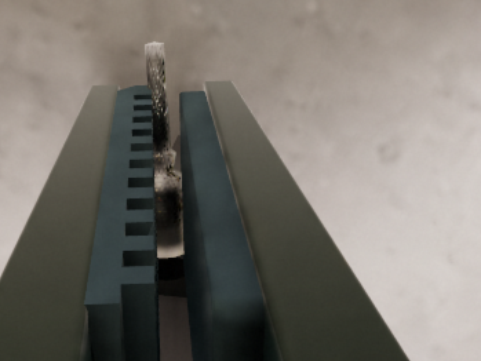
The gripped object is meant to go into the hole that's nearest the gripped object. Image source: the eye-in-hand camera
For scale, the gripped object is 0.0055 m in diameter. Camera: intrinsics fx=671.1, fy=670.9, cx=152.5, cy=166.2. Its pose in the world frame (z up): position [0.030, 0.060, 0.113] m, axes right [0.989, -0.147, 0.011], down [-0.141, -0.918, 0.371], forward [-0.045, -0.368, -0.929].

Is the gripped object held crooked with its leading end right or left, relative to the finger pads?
Right
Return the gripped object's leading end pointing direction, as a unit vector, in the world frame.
[-0.08, -0.99, 0.09]
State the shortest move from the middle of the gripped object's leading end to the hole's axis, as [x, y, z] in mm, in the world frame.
[0.0, 0.0, -2.9]
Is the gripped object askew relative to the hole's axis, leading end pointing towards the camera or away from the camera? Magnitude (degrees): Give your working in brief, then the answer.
If it were straight, the gripped object would be seen about 61° from end-on
It's seen about 66° from end-on
Its rear end leans 66 - 61 = 5° away from the camera, so its leading end points towards the camera
=> Towards, 5 deg
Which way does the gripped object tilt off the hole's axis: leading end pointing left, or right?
Right
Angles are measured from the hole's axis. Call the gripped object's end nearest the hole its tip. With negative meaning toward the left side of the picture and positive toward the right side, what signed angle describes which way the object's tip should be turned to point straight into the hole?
-3°
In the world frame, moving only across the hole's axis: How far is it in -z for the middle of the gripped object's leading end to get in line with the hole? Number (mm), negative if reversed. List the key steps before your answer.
Move right ≈ -0.1 mm, along [0.99, -0.14, 0.03]
Move away from the camera ≈ 2.9 mm, along [0.03, 0.00, -1.00]
z: -0.1 × 0.03 + 2.9 × -1.0 = -2.9 mm
=> 2.9
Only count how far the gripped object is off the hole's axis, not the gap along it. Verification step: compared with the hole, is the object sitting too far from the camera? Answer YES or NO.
NO
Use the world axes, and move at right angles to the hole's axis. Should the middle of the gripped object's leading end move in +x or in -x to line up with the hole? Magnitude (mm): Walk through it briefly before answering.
Move right ≈ -0.1 mm, along [0.99, -0.14, 0.03]
Move away from the camera ≈ 2.9 mm, along [0.03, 0.00, -1.00]
x: -0.1 × 0.99 + 2.9 × 0.03 = 0.0 mm
=> 0.0 mm
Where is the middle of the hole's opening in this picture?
(166, 267)
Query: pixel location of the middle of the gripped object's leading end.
(167, 254)
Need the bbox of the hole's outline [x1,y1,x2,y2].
[142, 255, 190, 280]
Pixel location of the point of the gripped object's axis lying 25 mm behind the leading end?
(154, 58)
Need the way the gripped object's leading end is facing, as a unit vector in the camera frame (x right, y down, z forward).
[0.06, 0.96, 0.28]
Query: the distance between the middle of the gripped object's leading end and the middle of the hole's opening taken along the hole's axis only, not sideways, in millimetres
3.6 mm
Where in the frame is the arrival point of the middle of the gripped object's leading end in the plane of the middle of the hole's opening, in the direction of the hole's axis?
(167, 279)
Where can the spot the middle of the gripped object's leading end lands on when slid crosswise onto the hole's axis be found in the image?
(166, 243)
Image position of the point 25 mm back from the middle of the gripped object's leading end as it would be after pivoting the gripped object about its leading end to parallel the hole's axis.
(166, 61)
